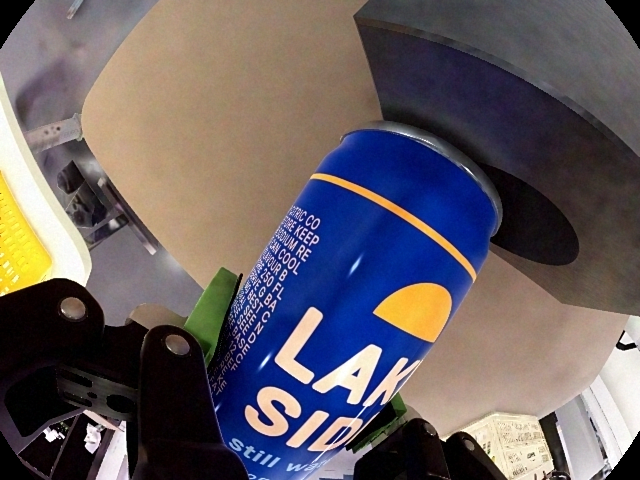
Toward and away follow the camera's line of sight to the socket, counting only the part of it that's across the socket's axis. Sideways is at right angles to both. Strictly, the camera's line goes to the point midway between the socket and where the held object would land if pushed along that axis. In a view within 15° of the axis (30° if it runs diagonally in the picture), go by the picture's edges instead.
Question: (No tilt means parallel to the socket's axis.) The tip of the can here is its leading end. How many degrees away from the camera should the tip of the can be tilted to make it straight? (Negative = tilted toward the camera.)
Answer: -3°
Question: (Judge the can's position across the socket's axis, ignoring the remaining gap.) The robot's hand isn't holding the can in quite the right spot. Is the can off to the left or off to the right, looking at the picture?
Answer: It's off to the left.
